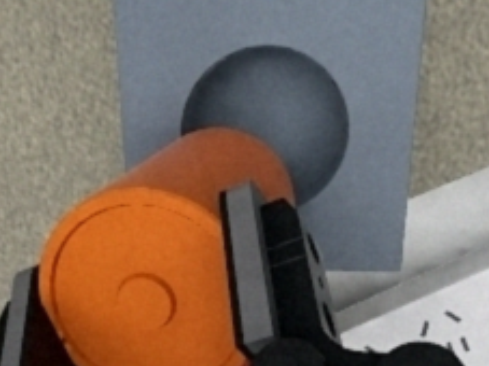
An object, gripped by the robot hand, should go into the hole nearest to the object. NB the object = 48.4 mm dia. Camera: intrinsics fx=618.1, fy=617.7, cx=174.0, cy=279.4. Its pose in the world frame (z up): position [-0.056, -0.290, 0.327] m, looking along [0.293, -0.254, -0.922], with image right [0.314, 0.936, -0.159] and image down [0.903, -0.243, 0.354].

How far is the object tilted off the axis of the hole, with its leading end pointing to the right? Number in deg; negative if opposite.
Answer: 6
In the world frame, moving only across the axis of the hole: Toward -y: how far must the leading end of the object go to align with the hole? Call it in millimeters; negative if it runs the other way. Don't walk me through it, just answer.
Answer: -19.1
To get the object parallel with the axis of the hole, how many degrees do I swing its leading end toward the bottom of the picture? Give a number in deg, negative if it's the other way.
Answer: 1
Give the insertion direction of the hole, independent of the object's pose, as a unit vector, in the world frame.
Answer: [0.00, 0.00, -1.00]
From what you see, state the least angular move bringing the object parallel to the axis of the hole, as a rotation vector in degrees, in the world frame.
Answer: [-6, 1, 0]
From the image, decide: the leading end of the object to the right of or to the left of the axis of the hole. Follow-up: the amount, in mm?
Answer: Left, 12.9 mm
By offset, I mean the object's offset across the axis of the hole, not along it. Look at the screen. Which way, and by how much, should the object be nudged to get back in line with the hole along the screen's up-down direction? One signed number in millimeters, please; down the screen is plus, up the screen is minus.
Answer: -21.5 mm
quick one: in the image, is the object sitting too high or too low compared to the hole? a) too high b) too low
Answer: b
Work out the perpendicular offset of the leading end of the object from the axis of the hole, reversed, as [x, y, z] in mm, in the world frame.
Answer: [-16.3, 19.1, 0.0]
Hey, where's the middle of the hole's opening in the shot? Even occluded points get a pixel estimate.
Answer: [262, 134]
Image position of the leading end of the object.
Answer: [218, 203]
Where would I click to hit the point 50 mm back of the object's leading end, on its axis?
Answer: [180, 254]
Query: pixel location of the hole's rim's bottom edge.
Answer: [258, 215]
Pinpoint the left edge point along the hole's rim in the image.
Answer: [180, 132]
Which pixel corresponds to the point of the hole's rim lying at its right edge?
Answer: [348, 136]
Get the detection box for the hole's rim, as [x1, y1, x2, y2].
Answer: [181, 45, 347, 214]
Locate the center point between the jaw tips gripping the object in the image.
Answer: [148, 267]
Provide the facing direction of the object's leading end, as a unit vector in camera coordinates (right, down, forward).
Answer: [0.25, -0.37, 0.89]
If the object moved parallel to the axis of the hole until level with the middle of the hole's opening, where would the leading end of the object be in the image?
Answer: [220, 199]
